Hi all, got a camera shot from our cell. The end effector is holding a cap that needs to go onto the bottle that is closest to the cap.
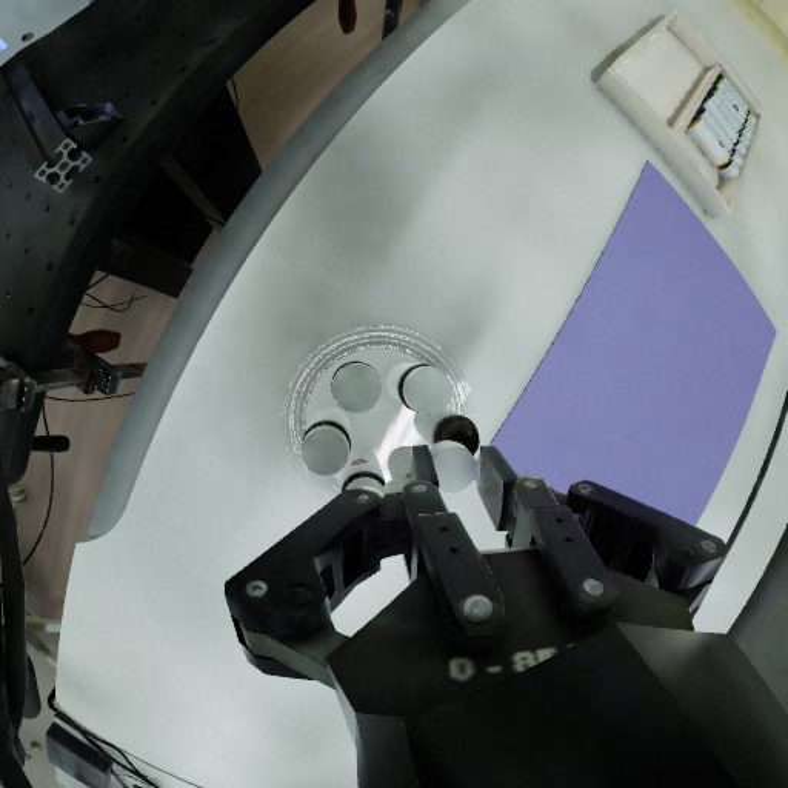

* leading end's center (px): (445, 462)
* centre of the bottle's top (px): (461, 442)
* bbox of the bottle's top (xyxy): [443, 423, 479, 460]
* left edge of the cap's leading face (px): (423, 463)
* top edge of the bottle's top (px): (462, 423)
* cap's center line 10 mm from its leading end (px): (451, 468)
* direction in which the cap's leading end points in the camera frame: [-0.12, -0.09, 0.99]
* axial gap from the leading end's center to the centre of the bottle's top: 8.0 mm
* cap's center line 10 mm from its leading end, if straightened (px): (451, 468)
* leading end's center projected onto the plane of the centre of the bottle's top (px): (441, 458)
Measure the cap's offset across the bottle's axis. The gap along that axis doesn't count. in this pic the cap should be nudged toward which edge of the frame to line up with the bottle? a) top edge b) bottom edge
a
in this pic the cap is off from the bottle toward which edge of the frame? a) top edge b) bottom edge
b
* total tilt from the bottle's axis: 0°
